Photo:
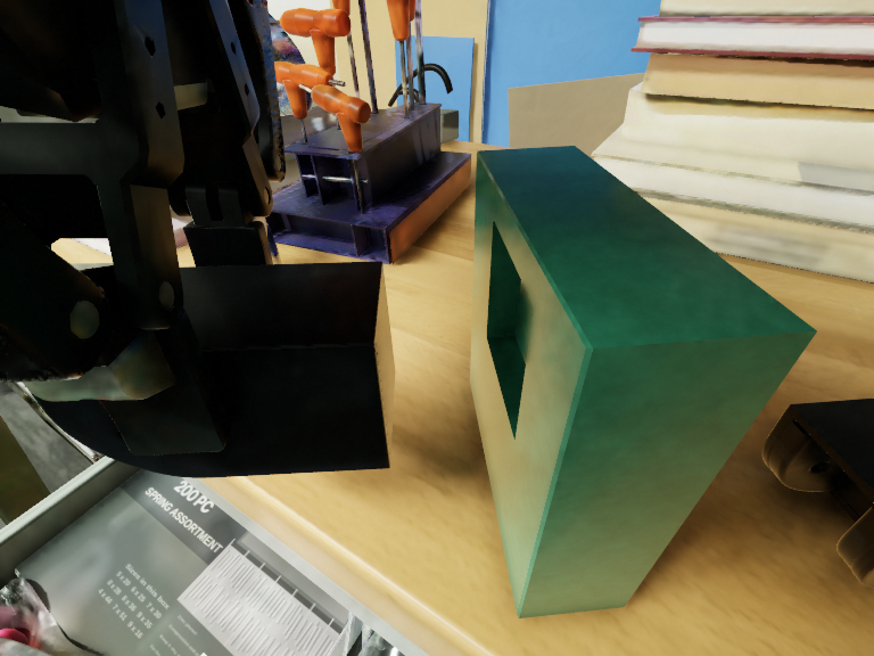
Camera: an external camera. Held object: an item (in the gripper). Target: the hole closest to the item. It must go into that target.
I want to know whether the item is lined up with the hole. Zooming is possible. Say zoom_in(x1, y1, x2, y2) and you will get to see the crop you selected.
zoom_in(120, 120, 600, 600)
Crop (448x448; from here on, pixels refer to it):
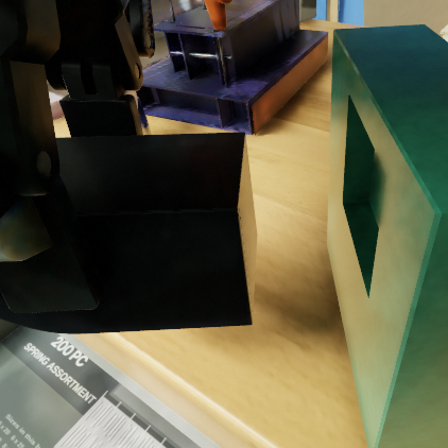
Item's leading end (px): [250, 224]
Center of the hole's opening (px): [358, 193]
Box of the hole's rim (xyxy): [342, 93, 386, 299]
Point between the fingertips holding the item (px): [98, 243]
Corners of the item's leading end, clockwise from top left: [246, 130], [258, 233], [254, 326], [237, 208]
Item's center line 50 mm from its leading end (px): [92, 233]
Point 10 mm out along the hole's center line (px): [326, 195]
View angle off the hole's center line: 78°
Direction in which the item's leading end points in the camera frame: [1.00, -0.06, 0.03]
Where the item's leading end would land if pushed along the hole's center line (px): [356, 215]
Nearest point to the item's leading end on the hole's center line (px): [247, 201]

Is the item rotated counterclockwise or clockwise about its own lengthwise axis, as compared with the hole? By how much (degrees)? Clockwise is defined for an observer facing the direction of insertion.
Counterclockwise, 4°

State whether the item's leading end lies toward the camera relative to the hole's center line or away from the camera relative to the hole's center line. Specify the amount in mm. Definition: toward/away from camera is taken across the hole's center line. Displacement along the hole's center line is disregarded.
Away, 6.3 mm

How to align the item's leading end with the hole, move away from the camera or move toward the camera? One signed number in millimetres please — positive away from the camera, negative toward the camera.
-6.3

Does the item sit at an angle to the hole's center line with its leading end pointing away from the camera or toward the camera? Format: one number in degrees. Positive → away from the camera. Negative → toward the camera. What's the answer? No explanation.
-1

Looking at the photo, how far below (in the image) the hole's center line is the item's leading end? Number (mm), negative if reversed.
+7.1

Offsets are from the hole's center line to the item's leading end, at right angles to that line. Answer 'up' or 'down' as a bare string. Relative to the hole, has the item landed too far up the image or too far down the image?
down
